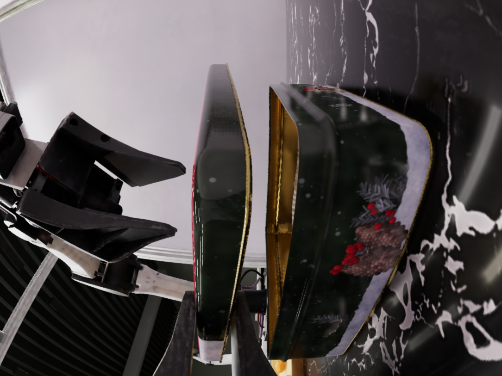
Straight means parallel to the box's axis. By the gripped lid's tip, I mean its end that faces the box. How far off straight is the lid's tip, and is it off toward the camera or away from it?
9°, away from the camera
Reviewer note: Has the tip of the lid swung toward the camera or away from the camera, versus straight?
The tip has swung 9° away from the camera.
